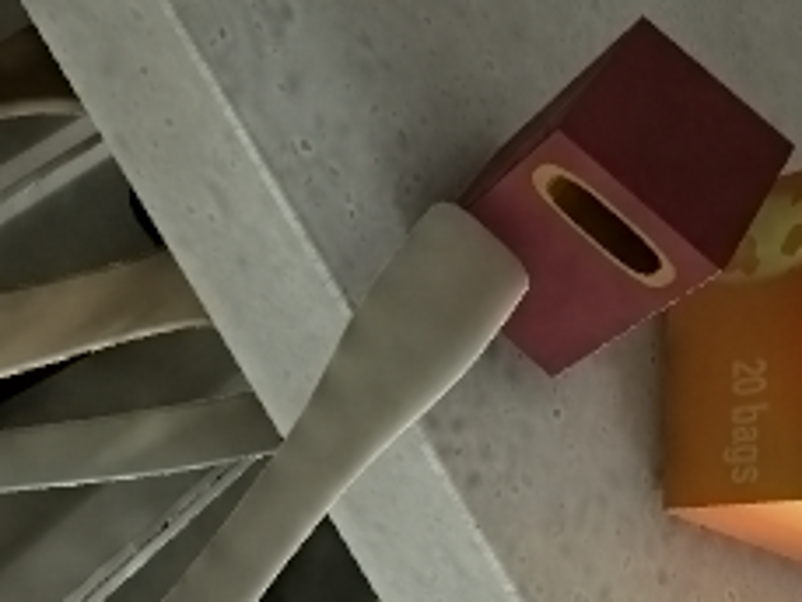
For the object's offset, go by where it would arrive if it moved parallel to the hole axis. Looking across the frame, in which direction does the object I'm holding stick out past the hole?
To the left.

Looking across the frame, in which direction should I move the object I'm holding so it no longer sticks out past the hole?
To the right.

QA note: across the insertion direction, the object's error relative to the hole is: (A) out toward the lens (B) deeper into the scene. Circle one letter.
B

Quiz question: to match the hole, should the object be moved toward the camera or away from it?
Toward it

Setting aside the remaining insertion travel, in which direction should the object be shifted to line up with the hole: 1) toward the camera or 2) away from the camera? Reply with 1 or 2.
1

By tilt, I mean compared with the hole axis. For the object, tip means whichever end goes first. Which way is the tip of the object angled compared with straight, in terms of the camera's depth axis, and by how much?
Away from the camera, 6°

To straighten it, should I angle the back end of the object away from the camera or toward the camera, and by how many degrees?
Away from the camera, 6 degrees

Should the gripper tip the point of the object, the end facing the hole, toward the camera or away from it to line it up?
Toward the camera
